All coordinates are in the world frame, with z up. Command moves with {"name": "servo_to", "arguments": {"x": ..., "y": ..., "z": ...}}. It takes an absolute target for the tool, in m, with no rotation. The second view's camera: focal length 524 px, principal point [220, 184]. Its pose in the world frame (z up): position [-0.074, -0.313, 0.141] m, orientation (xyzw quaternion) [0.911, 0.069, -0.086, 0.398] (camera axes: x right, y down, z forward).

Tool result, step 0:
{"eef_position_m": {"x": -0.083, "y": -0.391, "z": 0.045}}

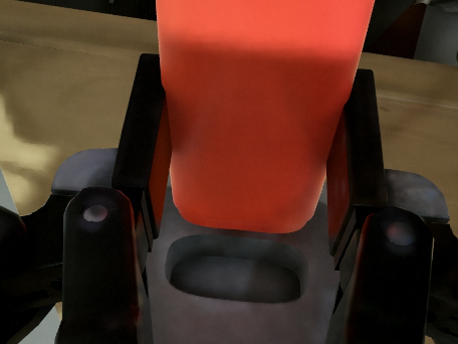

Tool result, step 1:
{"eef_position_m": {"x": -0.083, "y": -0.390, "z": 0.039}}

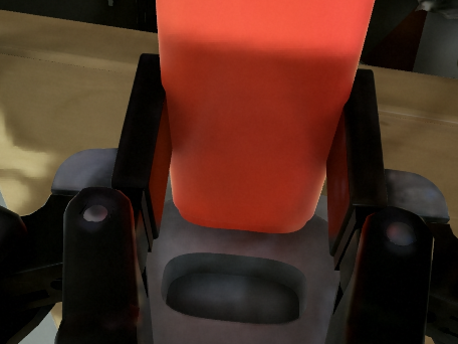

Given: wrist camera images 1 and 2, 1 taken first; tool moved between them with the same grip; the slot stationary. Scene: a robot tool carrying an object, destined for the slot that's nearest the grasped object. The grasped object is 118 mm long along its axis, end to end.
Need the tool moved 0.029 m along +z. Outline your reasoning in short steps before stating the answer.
Now at {"x": -0.083, "y": -0.390, "z": 0.039}
Move by {"x": 0.000, "y": 0.000, "z": 0.029}
x: -0.083 + 0.000 = -0.083
y: -0.390 + 0.000 = -0.390
z: 0.039 + 0.029 = 0.068
So: {"name": "servo_to", "arguments": {"x": -0.083, "y": -0.390, "z": 0.068}}

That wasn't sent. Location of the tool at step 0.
{"x": -0.083, "y": -0.391, "z": 0.045}
